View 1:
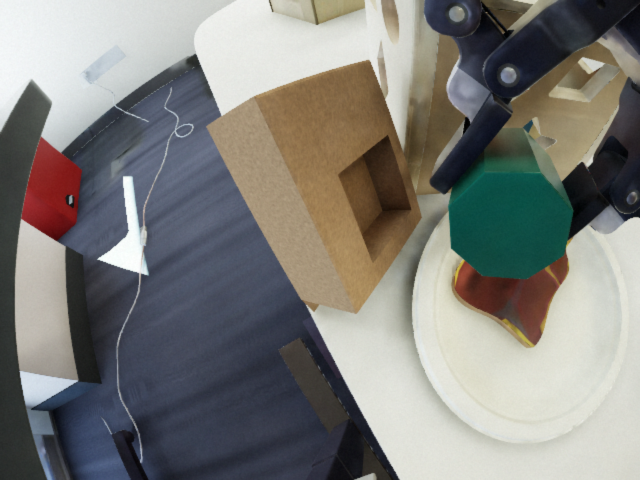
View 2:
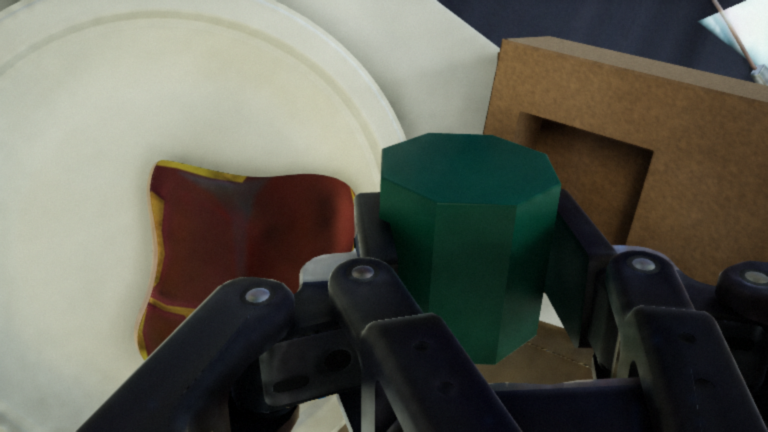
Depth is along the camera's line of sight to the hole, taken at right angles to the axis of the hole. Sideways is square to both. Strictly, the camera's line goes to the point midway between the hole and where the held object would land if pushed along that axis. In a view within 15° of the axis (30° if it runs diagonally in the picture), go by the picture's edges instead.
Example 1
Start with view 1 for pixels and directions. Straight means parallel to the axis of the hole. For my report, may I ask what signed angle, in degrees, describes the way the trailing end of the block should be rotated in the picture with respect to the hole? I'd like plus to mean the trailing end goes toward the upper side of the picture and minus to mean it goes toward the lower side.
+2°
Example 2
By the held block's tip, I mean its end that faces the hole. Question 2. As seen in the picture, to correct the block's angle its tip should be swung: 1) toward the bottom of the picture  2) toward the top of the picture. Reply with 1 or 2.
1
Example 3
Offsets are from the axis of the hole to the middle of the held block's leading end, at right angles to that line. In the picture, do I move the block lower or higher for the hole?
Move it higher in the picture.
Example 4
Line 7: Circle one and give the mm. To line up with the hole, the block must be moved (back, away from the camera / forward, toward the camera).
Back, away from the camera, 1.2 mm
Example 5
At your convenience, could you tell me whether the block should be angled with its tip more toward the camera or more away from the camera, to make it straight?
Away
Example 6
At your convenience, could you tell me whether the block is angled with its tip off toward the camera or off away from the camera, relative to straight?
Toward
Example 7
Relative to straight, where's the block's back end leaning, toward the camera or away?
It's leaning away from the camera.
